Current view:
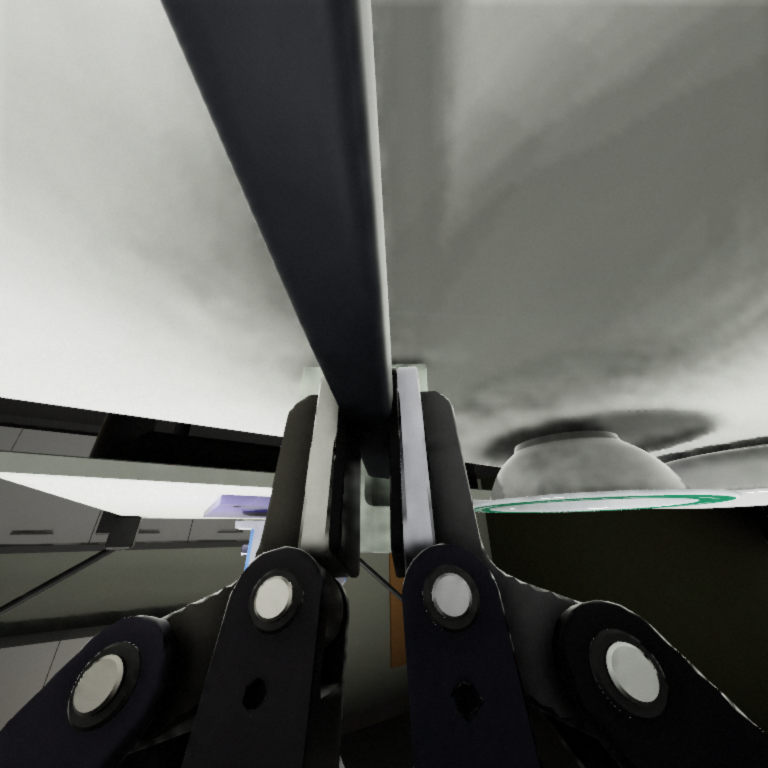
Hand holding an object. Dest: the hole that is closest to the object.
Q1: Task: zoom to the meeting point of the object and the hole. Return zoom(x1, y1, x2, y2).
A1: zoom(330, 420, 440, 530)
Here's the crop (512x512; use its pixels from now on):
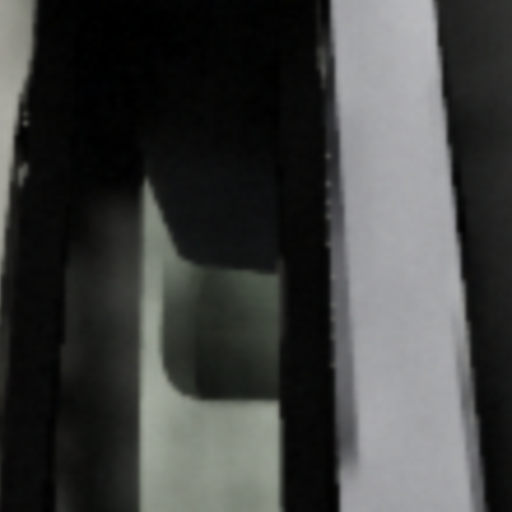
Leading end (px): (243, 211)
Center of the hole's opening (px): (252, 307)
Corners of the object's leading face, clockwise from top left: (187, 147), (312, 157), (302, 280), (170, 267)
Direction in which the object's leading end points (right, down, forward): [0.07, 0.53, 0.85]
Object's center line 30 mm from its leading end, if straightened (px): (187, 93)
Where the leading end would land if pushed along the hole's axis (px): (255, 237)
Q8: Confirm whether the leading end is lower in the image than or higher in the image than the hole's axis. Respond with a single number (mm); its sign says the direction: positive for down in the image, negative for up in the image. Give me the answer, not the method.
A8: -5.0
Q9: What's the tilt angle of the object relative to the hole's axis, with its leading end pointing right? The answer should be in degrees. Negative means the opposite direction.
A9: -1
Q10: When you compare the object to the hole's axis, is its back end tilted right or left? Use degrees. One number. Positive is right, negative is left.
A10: 1
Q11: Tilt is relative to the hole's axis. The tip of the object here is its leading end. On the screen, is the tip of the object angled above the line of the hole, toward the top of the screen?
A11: No
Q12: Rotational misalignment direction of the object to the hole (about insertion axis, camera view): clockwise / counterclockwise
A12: clockwise
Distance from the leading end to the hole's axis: 5.1 mm
